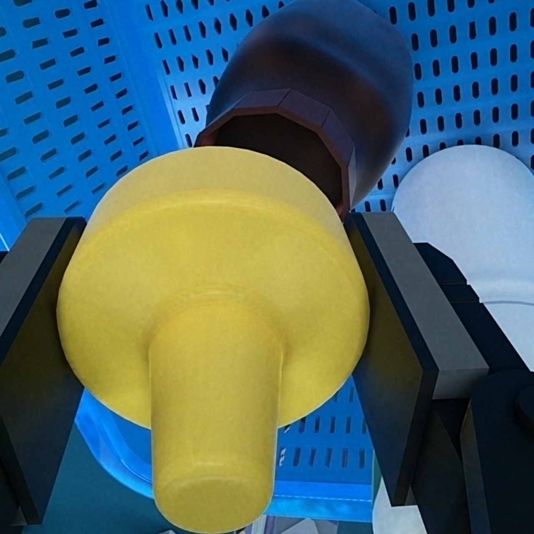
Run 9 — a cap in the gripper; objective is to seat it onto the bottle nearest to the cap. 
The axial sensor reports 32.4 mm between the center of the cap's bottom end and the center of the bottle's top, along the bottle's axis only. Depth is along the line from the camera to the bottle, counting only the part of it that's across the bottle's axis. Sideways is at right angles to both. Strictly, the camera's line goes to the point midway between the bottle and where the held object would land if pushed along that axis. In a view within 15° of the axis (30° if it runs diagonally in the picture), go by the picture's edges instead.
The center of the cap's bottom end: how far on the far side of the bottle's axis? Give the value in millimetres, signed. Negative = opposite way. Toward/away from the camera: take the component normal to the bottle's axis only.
+0.1
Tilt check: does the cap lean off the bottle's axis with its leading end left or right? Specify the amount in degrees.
Left, 15°
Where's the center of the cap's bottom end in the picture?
(218, 272)
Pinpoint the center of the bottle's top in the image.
(265, 190)
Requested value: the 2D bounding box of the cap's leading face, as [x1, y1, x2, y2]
[82, 145, 348, 369]
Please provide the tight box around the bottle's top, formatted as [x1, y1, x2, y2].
[185, 105, 350, 263]
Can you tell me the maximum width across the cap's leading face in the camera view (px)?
267 px
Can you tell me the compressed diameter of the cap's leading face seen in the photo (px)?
224 px
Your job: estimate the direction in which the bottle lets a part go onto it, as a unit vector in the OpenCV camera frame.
[0.22, -0.51, 0.83]
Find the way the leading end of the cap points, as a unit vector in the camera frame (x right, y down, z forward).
[-0.07, -0.54, 0.84]
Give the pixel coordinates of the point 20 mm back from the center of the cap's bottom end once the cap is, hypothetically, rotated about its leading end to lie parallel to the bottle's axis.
(169, 355)
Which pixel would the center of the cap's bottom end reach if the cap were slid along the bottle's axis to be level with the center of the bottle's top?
(265, 190)
